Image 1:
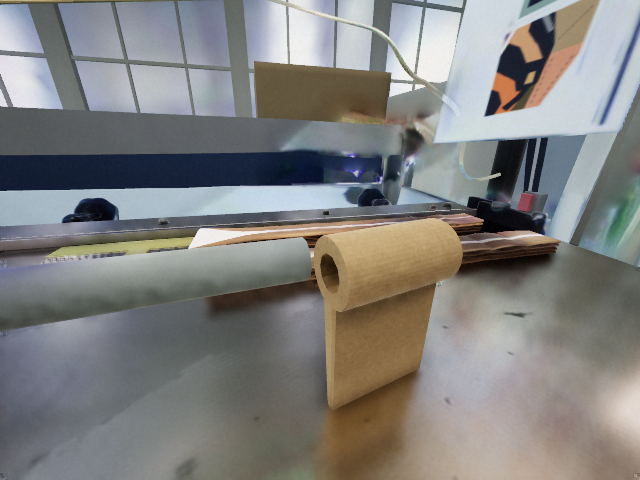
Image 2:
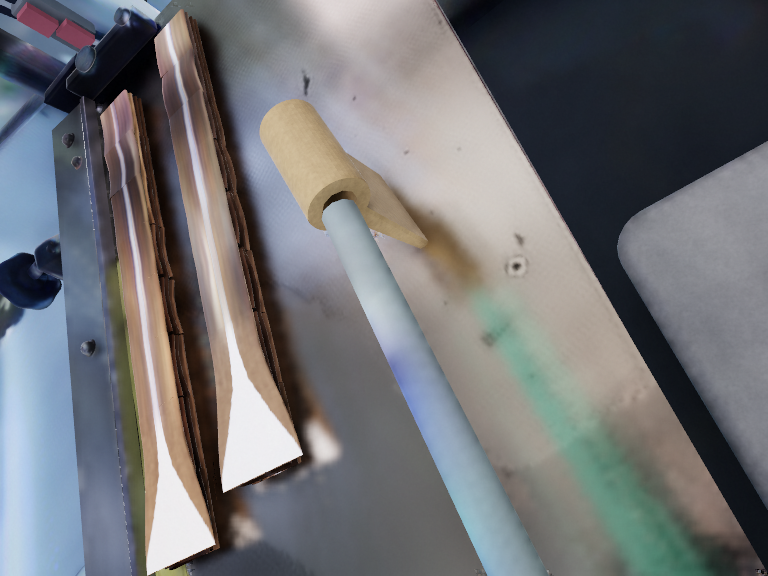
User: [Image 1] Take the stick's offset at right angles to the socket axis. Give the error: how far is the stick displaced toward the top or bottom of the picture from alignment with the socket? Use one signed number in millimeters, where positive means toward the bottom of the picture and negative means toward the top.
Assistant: -6.0 mm
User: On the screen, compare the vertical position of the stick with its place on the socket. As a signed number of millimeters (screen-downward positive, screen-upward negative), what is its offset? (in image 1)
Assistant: -6.0 mm
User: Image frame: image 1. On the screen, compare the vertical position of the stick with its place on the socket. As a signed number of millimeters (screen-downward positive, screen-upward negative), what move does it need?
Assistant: +6.0 mm
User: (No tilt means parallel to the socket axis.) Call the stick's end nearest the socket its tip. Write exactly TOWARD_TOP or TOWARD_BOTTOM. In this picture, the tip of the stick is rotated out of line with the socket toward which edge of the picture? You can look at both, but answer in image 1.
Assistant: TOWARD_BOTTOM
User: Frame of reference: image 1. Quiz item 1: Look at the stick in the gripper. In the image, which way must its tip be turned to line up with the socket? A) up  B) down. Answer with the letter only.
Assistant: A
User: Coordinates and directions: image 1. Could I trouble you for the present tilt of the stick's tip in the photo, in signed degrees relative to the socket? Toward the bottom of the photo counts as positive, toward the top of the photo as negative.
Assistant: +4°
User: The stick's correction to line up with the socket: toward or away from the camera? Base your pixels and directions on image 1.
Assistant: Away
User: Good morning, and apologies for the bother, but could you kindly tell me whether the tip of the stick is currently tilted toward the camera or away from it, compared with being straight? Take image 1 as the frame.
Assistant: Toward
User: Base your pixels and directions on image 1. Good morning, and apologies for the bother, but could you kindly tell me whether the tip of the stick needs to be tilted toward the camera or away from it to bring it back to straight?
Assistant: Away
